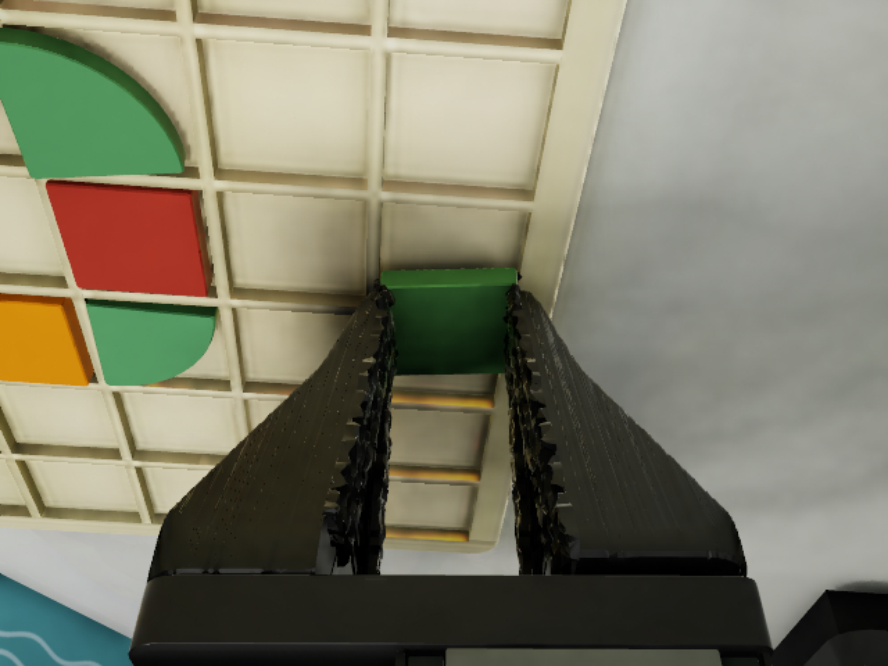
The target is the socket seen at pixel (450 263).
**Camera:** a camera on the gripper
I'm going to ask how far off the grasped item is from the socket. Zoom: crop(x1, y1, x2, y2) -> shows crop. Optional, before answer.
crop(340, 160, 620, 440)
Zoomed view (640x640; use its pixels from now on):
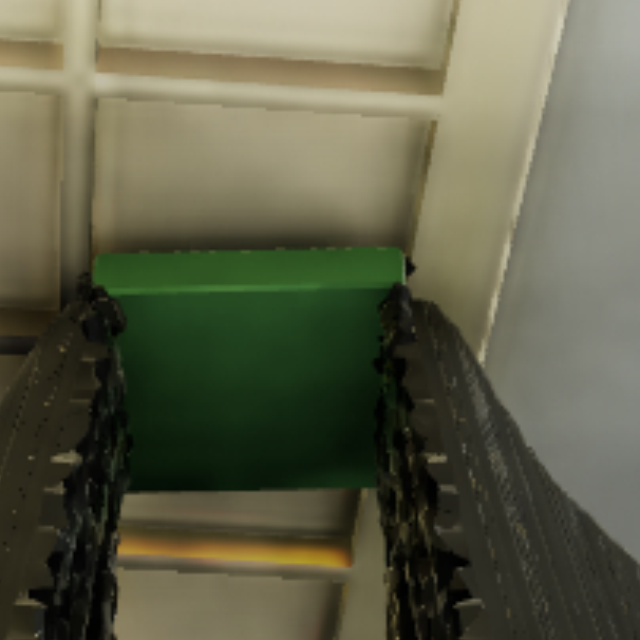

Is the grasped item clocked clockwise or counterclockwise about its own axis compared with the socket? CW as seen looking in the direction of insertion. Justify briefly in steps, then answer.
Across its leading end, its midline runs from (106, 359) to (399, 353)
Matched to the socket, that would run from (105, 348) to (398, 364)
So it's rolled about 6° counterclockwise
So: Counterclockwise

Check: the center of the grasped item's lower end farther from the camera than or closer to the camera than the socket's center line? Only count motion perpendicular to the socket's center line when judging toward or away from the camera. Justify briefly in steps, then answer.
Leading end at (252, 356), socket at (252, 236)
Gap along the axis ≈ 1.4 mm
Pushed straight in, it lands at (253, 345)
Its miss has a component of 108.4 px farther from the camera
Scale that way ≈ 8.38 px/mm
Offset = 108.4 / 8.38 = 12.9 mm
So: Farther

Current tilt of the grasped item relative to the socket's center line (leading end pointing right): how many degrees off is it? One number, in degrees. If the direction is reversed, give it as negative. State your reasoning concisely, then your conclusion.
Leading end at (252, 356)
10 mm back along its center line: (253, 440)
If it were straight, that would be at (250, 440)
The difference has a component of 2.7 px right
At about 11.79 px/mm, that's 2.7 / 11.79 = 0.2 mm
Its rear end leans asin(0.2 / 10) = 1° that way, so its leading end points left
So: -1

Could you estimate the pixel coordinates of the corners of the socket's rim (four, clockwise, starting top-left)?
(91, 94), (439, 119), (394, 362), (85, 340)

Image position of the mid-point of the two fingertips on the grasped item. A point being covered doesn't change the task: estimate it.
(252, 338)

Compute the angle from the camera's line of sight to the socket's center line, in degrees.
42
